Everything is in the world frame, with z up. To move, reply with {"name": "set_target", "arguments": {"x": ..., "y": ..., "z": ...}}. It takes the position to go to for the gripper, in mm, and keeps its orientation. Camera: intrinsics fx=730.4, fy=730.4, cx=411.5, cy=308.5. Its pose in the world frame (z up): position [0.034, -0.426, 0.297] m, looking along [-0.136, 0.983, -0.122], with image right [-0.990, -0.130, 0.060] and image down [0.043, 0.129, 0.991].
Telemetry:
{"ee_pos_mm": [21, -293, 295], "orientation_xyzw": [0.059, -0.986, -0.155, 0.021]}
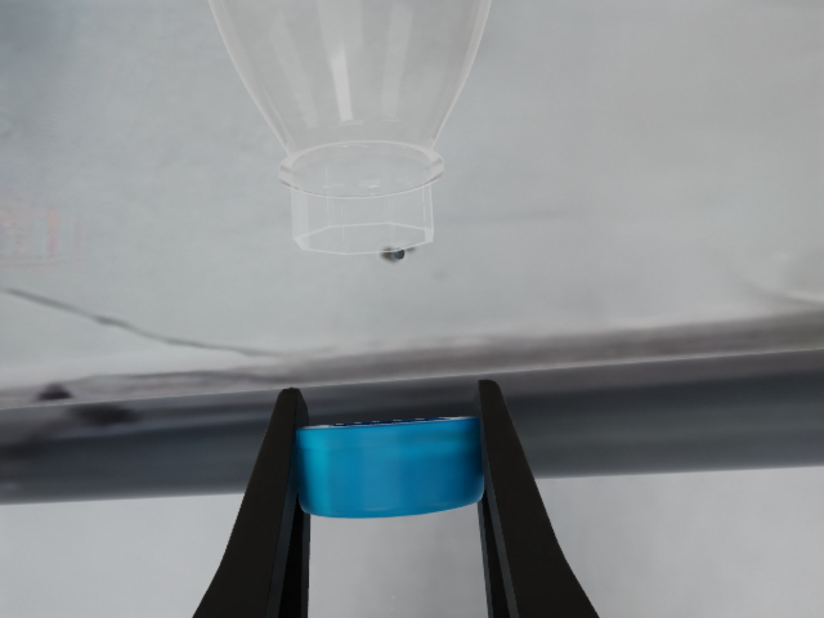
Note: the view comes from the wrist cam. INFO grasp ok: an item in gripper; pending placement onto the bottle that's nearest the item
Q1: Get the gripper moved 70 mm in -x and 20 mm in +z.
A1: {"name": "set_target", "arguments": {"x": -49, "y": -293, "z": 315}}
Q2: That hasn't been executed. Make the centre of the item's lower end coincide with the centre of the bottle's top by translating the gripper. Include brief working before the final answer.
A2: Now at [21, -293, 295]
Move by [2, 3, -34]
x: 21 + 2 = 23
y: -293 + 3 = -290
z: 295 - 34 = 261
Answer: {"name": "set_target", "arguments": {"x": 23, "y": -290, "z": 261}}
